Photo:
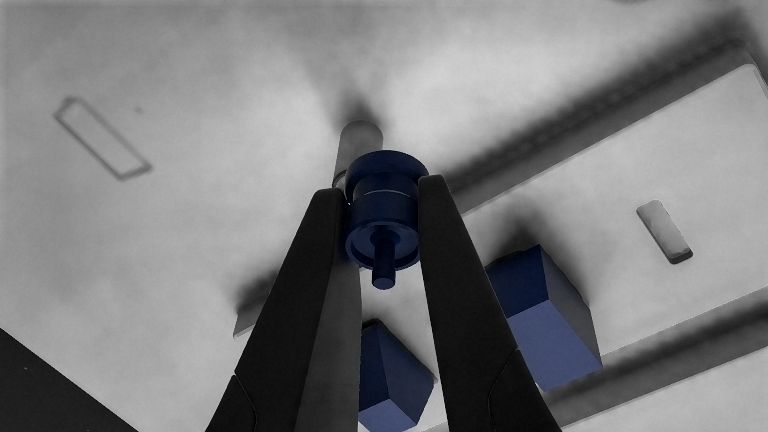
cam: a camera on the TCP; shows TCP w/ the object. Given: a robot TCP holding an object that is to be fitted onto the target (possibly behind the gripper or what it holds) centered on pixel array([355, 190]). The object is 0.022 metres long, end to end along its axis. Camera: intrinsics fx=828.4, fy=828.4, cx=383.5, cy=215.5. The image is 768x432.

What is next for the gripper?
Tilt the object's tail end 11.2° to the near side, pivoting on its leading end. Shift the object 0.5 cm left and 0.4 cm to the far side. Then slide it straight on.
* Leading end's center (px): x=387, y=179
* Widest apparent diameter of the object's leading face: 85 px
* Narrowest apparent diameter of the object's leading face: 60 px
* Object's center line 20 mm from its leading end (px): x=383, y=272
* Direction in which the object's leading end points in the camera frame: [0.03, -0.74, 0.67]
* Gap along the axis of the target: 0.2 cm
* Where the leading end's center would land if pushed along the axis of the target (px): x=388, y=172
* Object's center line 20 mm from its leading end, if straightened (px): x=381, y=253
